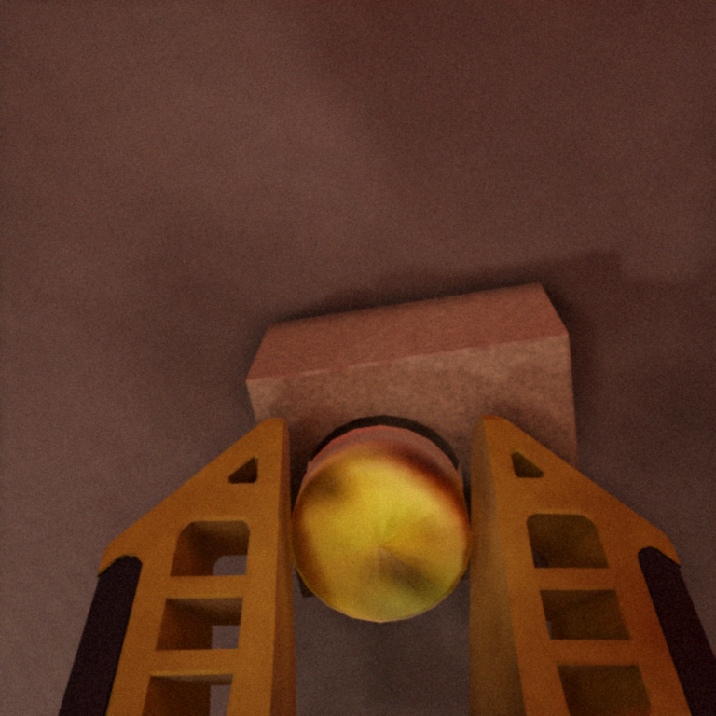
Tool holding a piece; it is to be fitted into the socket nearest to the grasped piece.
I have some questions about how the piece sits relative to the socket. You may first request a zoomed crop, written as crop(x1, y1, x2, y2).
crop(230, 320, 520, 610)
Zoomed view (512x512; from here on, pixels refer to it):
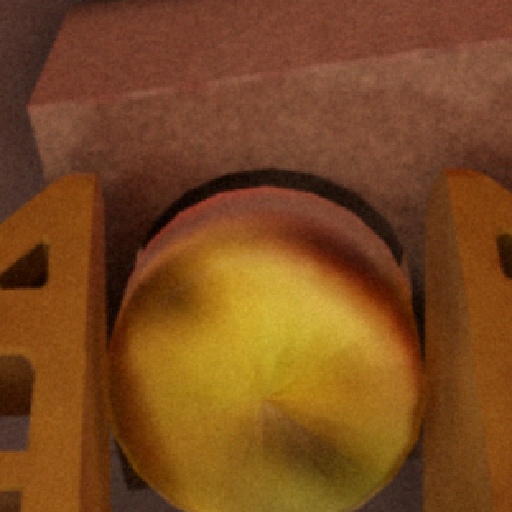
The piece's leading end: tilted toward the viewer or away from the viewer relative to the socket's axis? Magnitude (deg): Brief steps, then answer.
If it were straight, the piece would be seen about 35° from end-on
It's seen about 25° from end-on
Its back end leans 35 - 25 = 10° toward the viewer, so its leading end points away from the viewer
Answer: 10 deg away
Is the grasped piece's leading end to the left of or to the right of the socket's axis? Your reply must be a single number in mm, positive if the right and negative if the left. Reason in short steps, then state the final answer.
Leading end at (267, 324), socket at (271, 291)
Gap along the axis ≈ 10.4 mm
Pushed straight in, it lands at (268, 271)
Its miss has a component of 3.0 px to the left
Scale that way ≈ 8.76 px/mm
Offset = 3.0 / 8.76 = 0.3 mm
Answer: -0.3
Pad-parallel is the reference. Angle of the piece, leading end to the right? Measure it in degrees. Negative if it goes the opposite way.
4
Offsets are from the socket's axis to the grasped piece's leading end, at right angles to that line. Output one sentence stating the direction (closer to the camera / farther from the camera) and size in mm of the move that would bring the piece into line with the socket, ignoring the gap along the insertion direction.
Move it 2.7 mm farther from the camera.
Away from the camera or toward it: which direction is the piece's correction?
Away from the camera.
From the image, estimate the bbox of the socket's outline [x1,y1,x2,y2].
[132, 167, 411, 405]
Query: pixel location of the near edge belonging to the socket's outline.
(274, 167)
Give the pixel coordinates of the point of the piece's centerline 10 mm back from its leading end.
(265, 366)
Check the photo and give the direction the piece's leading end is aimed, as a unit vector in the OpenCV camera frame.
[0.05, -0.23, 0.97]
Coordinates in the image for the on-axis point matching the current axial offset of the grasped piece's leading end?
(270, 345)
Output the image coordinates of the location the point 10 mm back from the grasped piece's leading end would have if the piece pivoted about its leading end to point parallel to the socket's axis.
(265, 382)
